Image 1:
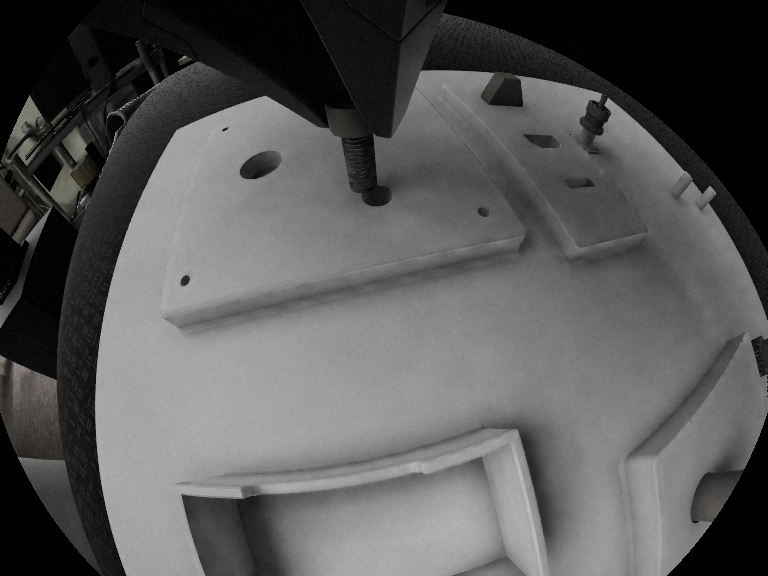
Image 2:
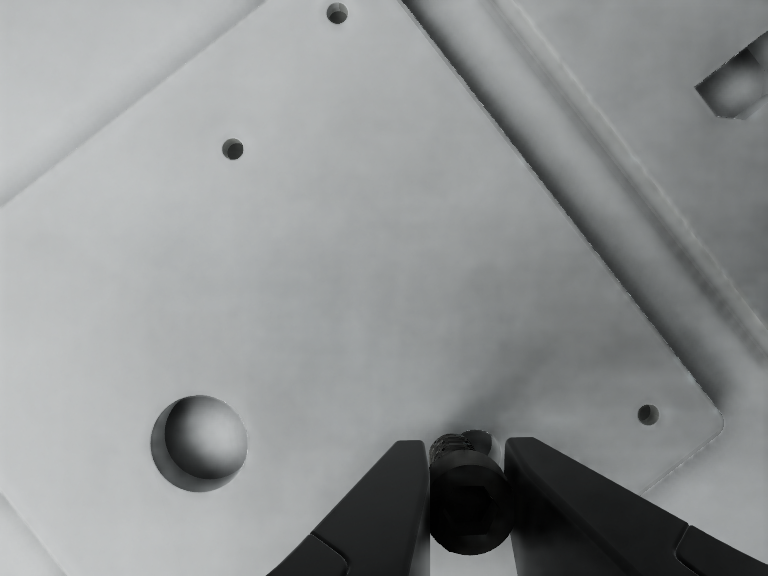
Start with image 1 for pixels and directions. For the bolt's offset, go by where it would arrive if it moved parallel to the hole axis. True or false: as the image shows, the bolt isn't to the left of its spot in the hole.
False
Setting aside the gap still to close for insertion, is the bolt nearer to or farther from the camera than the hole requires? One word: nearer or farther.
farther
